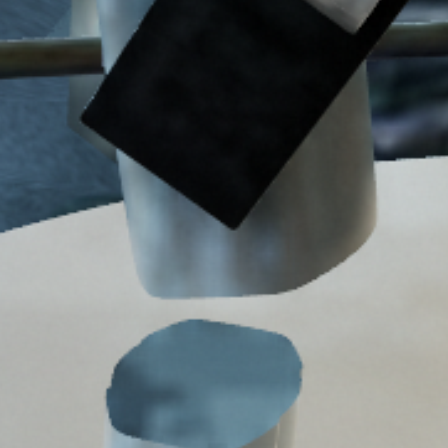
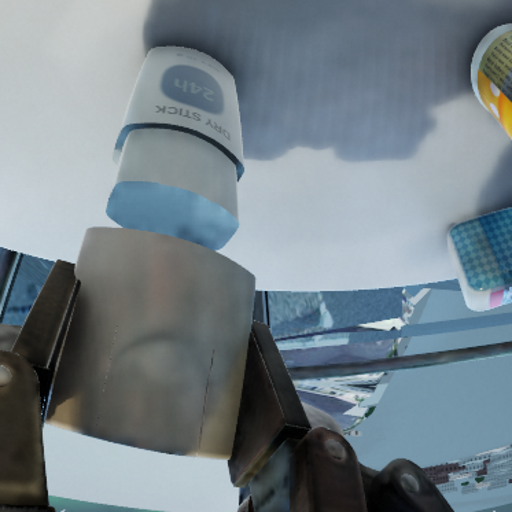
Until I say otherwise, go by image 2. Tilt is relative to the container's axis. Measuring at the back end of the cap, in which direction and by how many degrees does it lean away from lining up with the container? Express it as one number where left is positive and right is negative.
+5°

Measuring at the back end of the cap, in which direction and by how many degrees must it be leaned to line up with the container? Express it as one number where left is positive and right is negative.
-5°

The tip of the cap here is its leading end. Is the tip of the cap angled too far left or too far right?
Too far right

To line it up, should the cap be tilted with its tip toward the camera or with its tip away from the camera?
Tilt it 11° with its tip away from the camera.

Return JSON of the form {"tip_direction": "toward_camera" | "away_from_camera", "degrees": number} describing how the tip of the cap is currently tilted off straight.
{"tip_direction": "toward_camera", "degrees": 11}

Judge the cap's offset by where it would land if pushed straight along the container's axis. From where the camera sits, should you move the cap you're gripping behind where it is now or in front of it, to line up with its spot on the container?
Behind
